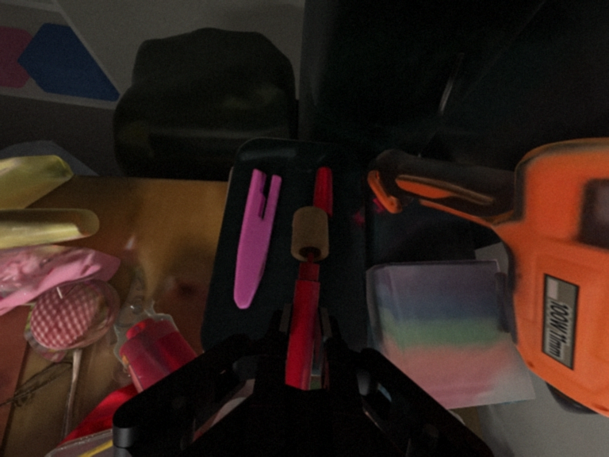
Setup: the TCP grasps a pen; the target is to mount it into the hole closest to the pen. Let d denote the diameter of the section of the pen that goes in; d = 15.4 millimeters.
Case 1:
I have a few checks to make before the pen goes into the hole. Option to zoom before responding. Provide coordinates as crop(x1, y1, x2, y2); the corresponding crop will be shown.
crop(230, 230, 340, 340)
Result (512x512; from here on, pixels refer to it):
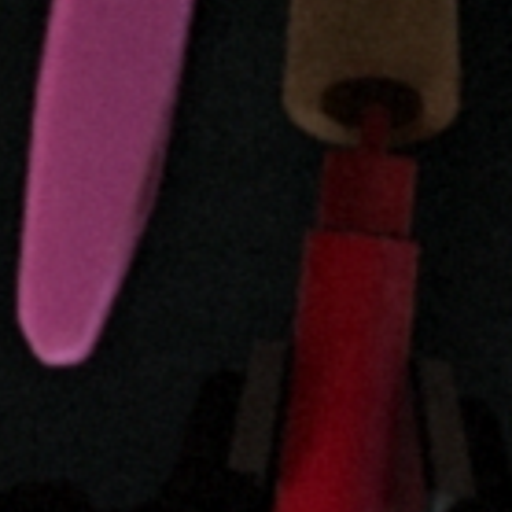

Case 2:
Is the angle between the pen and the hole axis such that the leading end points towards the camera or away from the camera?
towards

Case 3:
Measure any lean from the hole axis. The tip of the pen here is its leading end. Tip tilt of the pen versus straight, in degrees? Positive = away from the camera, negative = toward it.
-25°

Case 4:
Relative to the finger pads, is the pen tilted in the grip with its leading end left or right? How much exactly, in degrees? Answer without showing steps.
0 deg

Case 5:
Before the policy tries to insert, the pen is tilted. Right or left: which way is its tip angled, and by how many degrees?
Right, 5 degrees

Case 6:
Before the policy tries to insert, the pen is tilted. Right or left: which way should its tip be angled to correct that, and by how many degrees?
Left, 5 degrees

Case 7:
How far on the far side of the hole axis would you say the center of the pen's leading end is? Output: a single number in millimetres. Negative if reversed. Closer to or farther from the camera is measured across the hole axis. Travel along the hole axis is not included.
-1.7

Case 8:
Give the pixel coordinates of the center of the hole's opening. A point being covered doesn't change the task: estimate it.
[371, 105]

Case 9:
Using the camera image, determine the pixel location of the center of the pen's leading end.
[376, 104]

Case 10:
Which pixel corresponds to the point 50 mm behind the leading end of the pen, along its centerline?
[343, 413]

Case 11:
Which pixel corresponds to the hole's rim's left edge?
[317, 103]

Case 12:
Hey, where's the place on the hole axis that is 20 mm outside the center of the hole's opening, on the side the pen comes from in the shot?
[369, 212]

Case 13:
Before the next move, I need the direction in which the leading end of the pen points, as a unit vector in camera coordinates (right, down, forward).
[0.11, -0.97, 0.21]

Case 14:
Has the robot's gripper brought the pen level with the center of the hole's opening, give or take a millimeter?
yes

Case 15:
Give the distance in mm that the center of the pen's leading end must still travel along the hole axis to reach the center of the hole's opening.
0.9 mm

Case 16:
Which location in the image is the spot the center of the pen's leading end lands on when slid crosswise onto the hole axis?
[371, 109]

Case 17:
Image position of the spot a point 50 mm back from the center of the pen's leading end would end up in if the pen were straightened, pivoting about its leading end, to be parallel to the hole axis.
[371, 407]

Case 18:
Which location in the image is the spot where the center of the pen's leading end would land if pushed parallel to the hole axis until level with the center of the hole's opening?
[376, 99]

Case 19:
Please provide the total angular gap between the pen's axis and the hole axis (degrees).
25 deg
